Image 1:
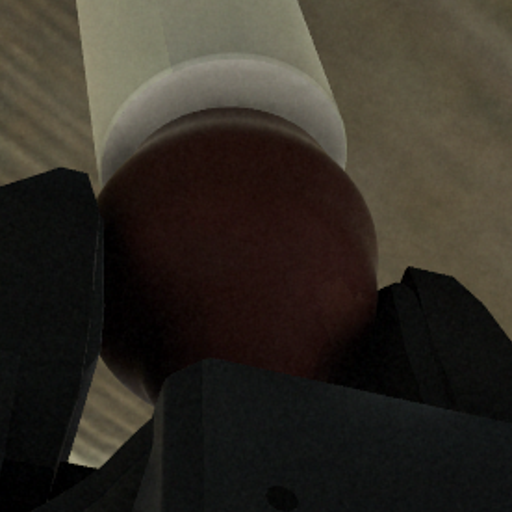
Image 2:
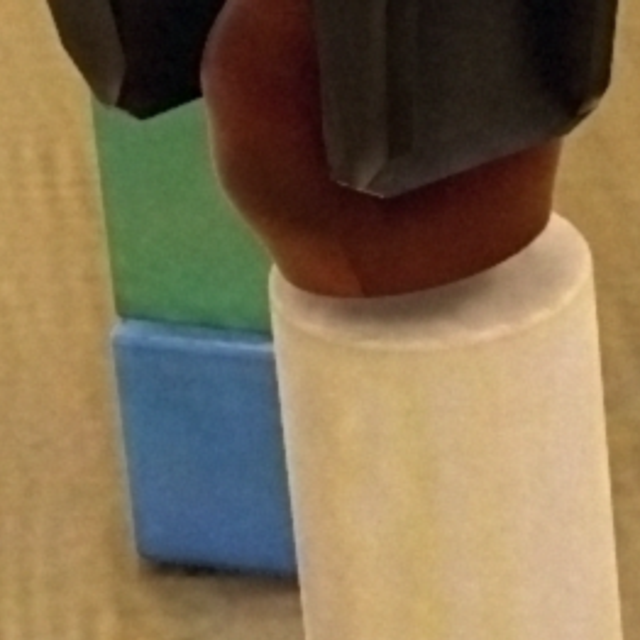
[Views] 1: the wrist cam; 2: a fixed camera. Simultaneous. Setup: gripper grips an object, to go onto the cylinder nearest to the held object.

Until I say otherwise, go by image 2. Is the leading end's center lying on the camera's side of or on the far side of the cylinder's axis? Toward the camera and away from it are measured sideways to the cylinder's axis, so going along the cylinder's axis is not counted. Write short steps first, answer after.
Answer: Image 2: leading end at [414, 235], cylinder at [428, 262]
Image 1: leading end at [229, 198], cylinder at [224, 168]
Let g be the gap along the axis, d the offset away from image 2's camera, and s the offset to the right in image 2
s ≈ -1.1 mm
In image 2 it looks 2.5 mm out along the axis: 0.89 g + 0.46 d = 2.5
In image 1 it looks 3.4 mm out along the axis: 0.58 g - 0.72 d - 0.37 s = 3.4
Solving: g = 3.5 mm, d = -1.3 mm
Answer: camera's side
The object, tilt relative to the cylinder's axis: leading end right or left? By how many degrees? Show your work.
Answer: Leading end at [414, 235]
10 mm back along its center line: [391, 135]
If it were straight, that would be at [405, 136]
The difference has a component of 13.7 px left
At about 11.18 px/mm, that's 13.7 / 11.18 = 1.2 mm
Its back end leans asin(1.2 / 10) = 7° that way, so its leading end points right
Answer: right, 7°
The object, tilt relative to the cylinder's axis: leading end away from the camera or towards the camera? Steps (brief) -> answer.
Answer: Leading end at [414, 235]
10 mm back along its center line: [391, 135]
If it were straight, that would be at [405, 136]
The difference has a component of 3.5 px away from the camera
At about 4.98 px/mm, that's 3.5 / 4.98 = 0.7 mm
Its back end leans asin(0.7 / 10) = 4° that way, so its leading end points towards the camera
Answer: towards
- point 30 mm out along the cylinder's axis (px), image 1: [267, 337]
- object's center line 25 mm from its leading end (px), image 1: [230, 346]
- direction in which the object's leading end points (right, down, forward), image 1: [0.01, -0.63, 0.78]
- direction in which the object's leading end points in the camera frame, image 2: [0.21, 0.88, 0.43]
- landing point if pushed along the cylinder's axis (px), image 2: [417, 270]
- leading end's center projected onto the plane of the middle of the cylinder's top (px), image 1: [225, 181]
